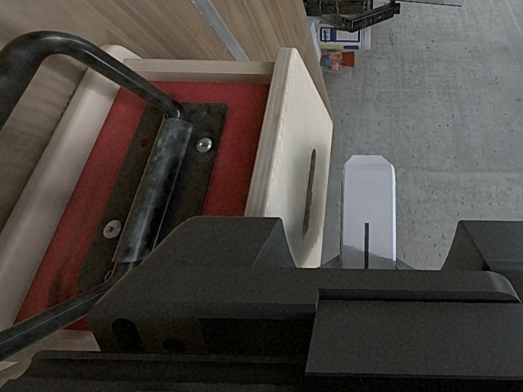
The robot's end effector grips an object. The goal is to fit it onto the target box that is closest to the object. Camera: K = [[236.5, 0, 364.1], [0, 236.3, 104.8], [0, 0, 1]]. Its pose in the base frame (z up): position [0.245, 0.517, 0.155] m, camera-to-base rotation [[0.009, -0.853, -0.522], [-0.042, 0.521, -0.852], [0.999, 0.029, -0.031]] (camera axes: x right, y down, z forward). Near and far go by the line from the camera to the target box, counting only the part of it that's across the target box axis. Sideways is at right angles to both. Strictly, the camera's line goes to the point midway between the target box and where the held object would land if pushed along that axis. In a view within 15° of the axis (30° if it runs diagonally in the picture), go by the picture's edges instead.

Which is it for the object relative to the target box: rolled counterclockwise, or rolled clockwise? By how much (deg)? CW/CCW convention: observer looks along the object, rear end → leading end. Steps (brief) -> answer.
Across its leading end, its midline runs from [345, 275] to [348, 158]
Matched to the target box, that would run from [344, 281] to [348, 158]
So it's rolled about 12° counterclockwise
So: 12° counterclockwise
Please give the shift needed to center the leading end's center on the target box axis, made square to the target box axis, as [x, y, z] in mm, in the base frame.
[5.2, -15.6, 0.0]
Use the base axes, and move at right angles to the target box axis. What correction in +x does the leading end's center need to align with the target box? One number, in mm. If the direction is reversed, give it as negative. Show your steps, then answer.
Move down in the image ≈ -15.6 mm, along [-0.59, 0.81, 0.00]
Move away from the camera ≈ 4.9 mm, along [-0.81, -0.59, 0.00]
x: -15.6 × -0.59 + 4.9 × -0.81 = 5.2 mm
So: 5.2
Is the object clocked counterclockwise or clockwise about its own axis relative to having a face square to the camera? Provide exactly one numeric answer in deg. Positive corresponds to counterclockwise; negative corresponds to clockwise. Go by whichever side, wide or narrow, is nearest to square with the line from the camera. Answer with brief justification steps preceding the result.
Across its leading end, its midline runs from [345, 275] to [348, 158]
Square to the camera, that would run from [343, 282] to [349, 159]
So it's rolled about 16° counterclockwise
So: 16
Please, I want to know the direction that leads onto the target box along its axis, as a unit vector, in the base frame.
[0.00, 0.00, -1.00]
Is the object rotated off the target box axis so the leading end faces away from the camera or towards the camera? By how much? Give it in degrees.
1° towards
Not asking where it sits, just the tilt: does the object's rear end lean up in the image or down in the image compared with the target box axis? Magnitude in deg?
1° up
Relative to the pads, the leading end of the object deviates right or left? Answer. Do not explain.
Left
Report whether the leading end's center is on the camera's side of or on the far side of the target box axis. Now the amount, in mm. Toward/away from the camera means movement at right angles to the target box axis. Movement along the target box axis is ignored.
Unclear from this view: probably between 13.0 mm to the camera's side and 0.0 mm. I'd look again from closer, or from another side.
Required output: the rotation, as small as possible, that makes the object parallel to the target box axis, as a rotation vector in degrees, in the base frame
[-2, 0, 0]
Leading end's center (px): [346, 214]
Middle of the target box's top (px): [310, 189]
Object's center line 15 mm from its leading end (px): [368, 215]
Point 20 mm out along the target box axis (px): [337, 190]
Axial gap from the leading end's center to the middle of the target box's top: 28.5 mm
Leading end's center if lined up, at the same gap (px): [348, 191]
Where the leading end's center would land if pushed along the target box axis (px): [305, 213]
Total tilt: 2°
